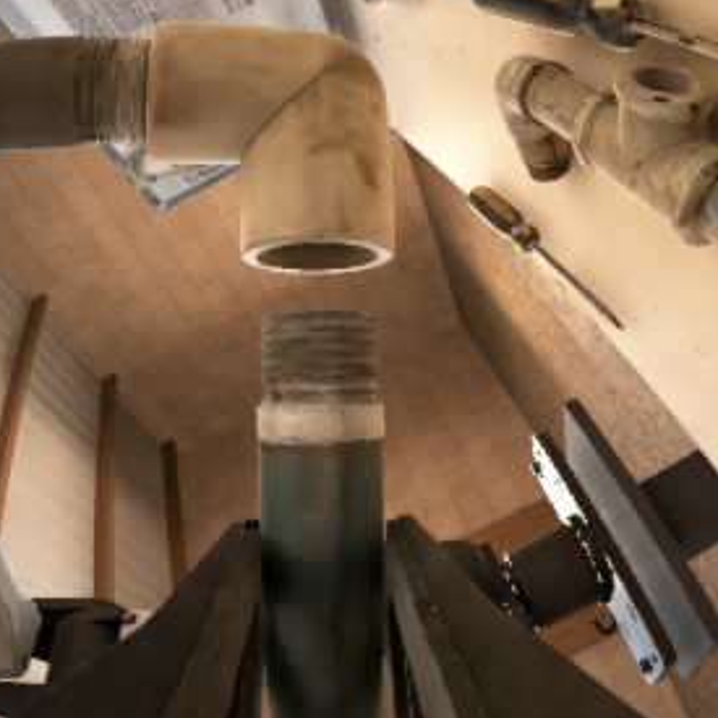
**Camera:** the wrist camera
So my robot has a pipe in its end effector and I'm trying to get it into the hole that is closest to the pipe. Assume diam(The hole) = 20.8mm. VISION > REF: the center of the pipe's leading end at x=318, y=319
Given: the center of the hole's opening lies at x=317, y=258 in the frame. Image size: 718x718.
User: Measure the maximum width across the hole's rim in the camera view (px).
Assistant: 118 px
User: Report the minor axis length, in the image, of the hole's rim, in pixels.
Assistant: 27 px
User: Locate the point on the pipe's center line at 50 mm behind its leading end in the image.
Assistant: x=323, y=607
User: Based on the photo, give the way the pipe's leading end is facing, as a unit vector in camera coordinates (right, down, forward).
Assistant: [-0.02, -1.00, 0.01]
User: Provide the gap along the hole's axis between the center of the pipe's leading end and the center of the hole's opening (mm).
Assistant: 11.4 mm
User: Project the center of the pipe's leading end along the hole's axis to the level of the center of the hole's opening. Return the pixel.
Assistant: x=317, y=253
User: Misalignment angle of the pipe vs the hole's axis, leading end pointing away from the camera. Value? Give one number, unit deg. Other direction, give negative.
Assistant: +1
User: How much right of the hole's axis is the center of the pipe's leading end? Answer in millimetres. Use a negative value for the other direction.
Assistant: +0.1
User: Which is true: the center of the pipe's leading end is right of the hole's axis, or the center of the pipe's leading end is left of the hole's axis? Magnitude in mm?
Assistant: right, 0.1 mm
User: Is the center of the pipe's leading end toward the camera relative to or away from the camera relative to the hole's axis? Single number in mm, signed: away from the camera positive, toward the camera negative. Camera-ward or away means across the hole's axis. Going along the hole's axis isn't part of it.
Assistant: -3.6
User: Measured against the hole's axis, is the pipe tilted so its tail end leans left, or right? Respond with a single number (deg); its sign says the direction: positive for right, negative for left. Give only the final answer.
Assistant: 0
